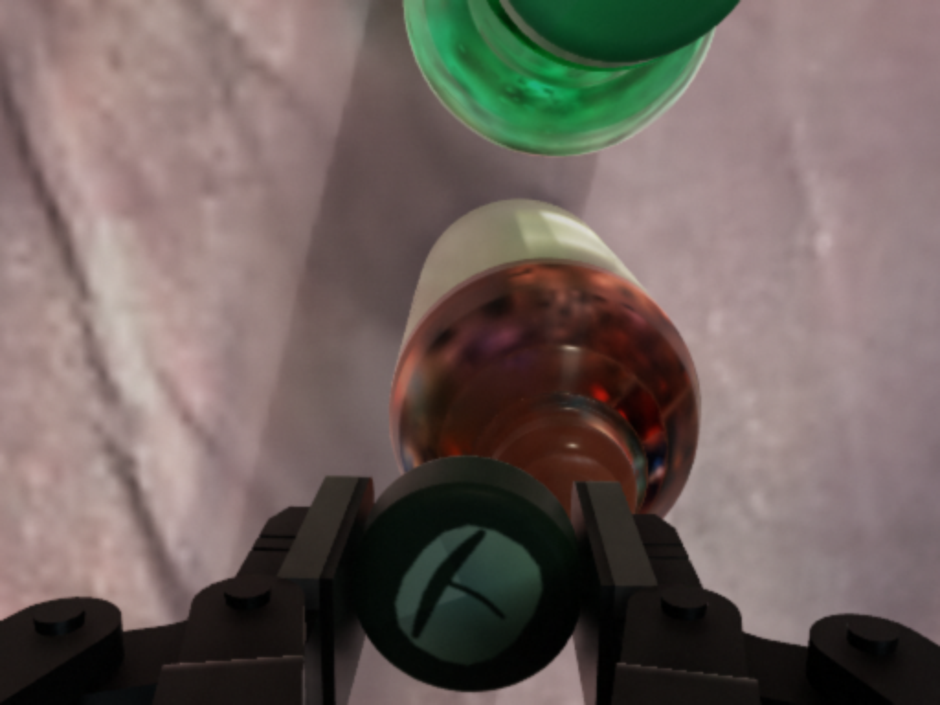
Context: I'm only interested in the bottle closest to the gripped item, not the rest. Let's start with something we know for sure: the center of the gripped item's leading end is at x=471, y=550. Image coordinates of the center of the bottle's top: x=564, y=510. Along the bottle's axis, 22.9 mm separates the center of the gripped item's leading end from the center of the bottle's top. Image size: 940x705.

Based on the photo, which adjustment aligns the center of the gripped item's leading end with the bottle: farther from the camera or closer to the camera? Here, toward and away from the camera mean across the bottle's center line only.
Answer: farther
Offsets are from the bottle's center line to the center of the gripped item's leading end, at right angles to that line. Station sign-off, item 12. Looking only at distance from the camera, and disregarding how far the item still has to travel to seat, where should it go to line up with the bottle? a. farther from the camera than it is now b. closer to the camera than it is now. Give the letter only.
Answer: a
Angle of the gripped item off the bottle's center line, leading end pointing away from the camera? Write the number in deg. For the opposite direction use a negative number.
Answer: 4
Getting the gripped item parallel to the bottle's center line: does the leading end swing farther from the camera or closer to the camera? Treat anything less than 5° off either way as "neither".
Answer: neither
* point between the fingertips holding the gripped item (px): x=471, y=556
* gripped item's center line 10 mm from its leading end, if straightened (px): x=470, y=583
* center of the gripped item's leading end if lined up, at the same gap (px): x=576, y=575
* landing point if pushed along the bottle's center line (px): x=472, y=488
